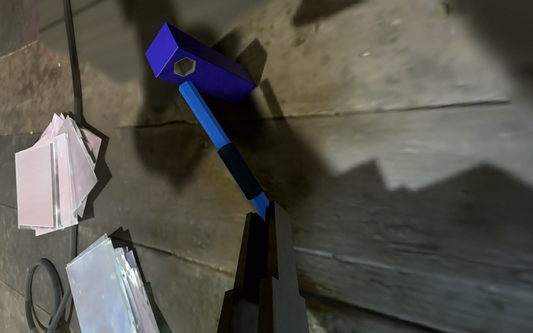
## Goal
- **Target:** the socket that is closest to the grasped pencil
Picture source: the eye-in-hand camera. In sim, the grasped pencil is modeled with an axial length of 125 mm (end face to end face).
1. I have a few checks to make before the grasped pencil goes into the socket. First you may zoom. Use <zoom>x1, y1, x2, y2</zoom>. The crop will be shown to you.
<zoom>130, 10, 240, 120</zoom>
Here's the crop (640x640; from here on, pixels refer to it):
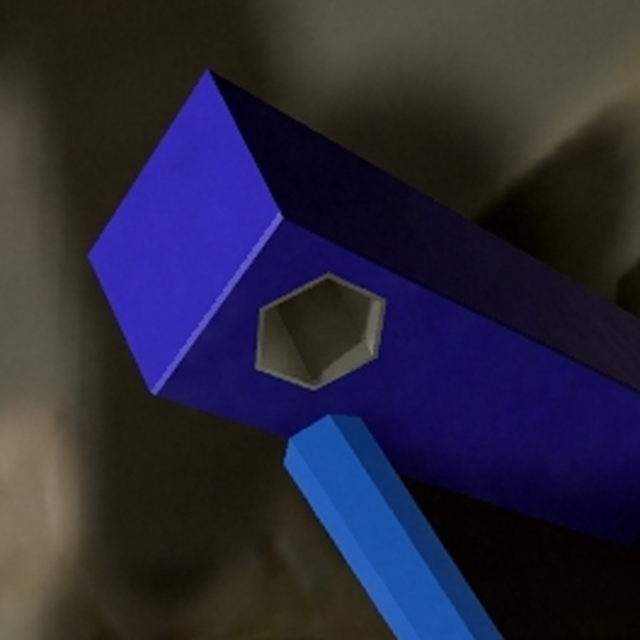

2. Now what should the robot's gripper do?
Tilt the grasped pencil's rear end 6° left and 15° toward the camera, pivoting on its leading end. Move the grasped pencil 5 mm right. Then guide it straight in.
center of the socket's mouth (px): (321, 334)
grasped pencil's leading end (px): (321, 440)
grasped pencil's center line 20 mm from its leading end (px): (426, 601)
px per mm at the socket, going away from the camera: 7.1
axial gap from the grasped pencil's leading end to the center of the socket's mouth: 14 mm
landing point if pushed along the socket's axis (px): (272, 340)
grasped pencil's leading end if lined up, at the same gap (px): (370, 432)
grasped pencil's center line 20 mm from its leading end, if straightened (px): (396, 592)
